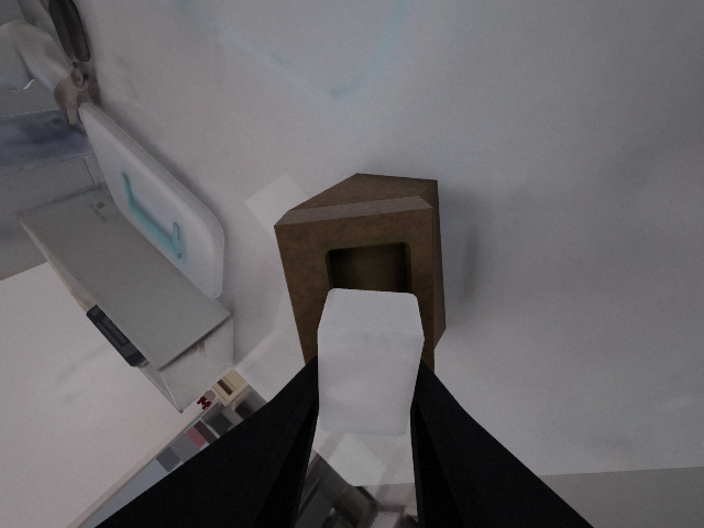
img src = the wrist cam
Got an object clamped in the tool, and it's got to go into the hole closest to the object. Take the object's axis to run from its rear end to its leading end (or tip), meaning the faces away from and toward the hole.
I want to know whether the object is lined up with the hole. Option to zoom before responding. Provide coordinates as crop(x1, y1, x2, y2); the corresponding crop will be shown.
crop(230, 150, 470, 390)
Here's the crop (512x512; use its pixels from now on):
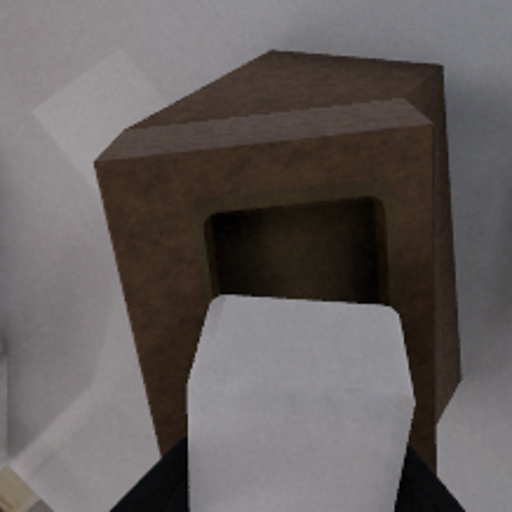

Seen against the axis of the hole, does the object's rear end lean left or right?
Left

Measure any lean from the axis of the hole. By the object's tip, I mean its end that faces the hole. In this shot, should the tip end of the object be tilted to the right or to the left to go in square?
It should be tilted to the left.

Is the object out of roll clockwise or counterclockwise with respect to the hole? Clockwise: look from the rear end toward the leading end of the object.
Clockwise

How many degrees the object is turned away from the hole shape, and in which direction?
8° clockwise

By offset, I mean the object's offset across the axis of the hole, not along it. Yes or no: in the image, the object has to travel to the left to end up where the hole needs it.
No

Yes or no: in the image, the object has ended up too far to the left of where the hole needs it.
Yes

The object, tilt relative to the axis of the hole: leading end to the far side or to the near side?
Near side

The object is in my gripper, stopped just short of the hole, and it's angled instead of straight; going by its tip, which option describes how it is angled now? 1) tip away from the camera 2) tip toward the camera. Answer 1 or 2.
2

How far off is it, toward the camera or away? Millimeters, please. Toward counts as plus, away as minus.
-8.8 mm

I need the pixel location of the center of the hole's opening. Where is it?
(302, 331)

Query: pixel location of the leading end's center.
(293, 411)

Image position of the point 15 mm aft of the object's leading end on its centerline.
(289, 474)

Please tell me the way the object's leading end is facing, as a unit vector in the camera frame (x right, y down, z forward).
[0.09, -0.49, 0.87]

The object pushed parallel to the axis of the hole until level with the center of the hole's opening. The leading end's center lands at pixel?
(290, 368)
